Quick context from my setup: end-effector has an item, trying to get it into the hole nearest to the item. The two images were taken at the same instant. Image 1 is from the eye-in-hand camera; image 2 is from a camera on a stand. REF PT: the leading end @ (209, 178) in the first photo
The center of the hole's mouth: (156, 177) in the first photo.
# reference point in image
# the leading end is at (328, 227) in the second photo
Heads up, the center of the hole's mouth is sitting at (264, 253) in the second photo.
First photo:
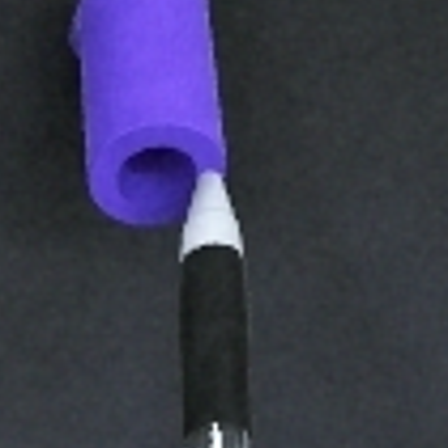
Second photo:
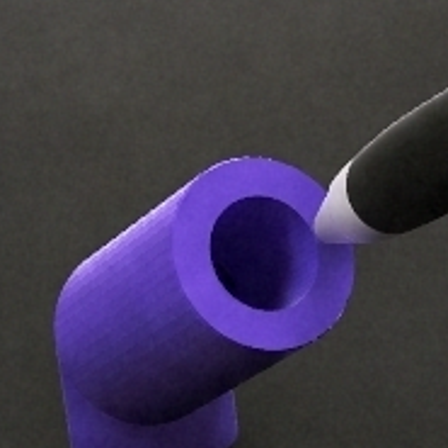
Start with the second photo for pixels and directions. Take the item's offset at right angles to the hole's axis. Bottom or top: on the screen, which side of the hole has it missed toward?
top
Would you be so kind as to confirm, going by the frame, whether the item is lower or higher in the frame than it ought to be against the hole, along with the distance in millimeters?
Higher, 4.0 mm
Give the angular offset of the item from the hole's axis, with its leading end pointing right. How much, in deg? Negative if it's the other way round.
3
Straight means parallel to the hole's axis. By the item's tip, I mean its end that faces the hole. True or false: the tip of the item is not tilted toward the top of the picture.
False
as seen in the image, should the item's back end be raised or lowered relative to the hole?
it should be raised.
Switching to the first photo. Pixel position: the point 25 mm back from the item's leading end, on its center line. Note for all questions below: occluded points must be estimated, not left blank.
(212, 295)
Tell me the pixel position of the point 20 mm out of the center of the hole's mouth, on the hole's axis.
(164, 269)
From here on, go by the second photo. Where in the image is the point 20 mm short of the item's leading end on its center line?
(393, 186)
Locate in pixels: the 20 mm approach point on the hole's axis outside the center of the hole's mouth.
(334, 206)
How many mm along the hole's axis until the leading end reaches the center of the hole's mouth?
0.2 mm
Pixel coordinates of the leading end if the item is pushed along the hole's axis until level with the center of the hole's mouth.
(327, 228)
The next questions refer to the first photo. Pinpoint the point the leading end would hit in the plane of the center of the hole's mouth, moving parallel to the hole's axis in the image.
(209, 177)
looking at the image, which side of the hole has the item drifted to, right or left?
right
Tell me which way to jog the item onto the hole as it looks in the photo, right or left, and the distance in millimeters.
Left, 8.9 millimeters
